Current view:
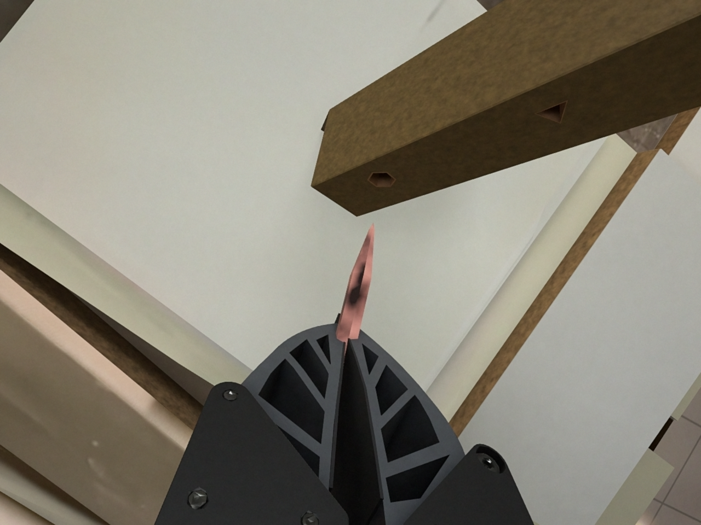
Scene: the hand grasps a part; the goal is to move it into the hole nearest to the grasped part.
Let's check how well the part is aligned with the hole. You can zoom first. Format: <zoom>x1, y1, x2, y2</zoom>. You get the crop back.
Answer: <zoom>300, 130, 490, 320</zoom>
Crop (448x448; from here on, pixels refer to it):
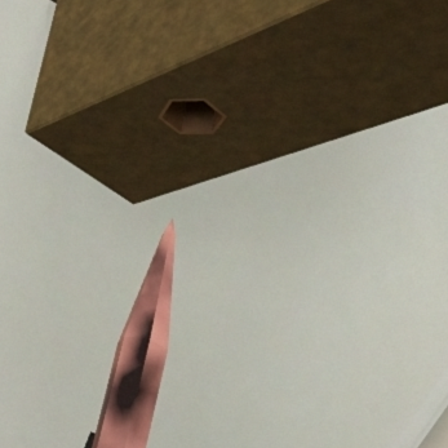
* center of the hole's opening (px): (192, 117)
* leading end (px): (172, 217)
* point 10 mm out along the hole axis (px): (182, 173)
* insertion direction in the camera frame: [0.17, -0.91, 0.37]
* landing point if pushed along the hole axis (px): (191, 108)
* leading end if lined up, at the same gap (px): (173, 225)
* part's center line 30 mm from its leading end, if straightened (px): (138, 418)
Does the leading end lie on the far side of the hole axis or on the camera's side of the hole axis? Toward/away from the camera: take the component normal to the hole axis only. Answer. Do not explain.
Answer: camera's side
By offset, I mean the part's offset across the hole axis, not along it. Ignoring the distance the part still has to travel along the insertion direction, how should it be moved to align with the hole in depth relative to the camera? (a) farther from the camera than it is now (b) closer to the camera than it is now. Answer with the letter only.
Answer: a
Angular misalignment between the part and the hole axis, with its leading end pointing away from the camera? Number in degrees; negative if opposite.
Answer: -1
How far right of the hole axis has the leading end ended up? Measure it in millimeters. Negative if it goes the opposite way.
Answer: -0.3
